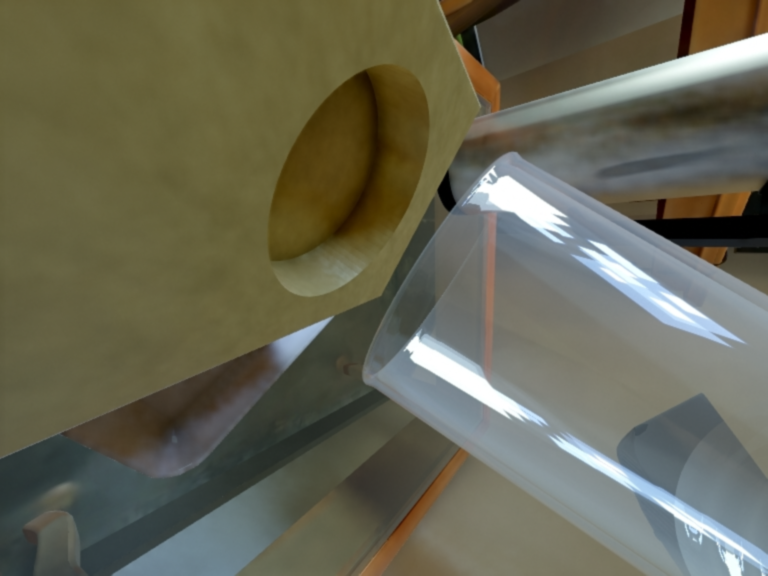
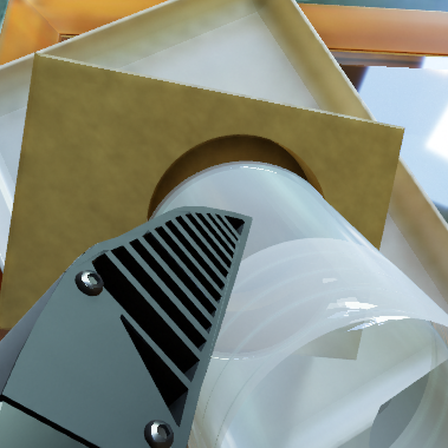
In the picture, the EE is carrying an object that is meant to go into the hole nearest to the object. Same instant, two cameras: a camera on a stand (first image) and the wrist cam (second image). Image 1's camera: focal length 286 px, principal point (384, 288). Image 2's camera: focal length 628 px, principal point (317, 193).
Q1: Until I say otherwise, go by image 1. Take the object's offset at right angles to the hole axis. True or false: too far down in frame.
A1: True
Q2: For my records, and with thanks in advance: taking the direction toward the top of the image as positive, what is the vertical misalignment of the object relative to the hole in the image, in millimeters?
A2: -7 mm
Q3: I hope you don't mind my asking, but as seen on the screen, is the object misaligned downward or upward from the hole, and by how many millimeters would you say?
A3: Downward, 7 mm
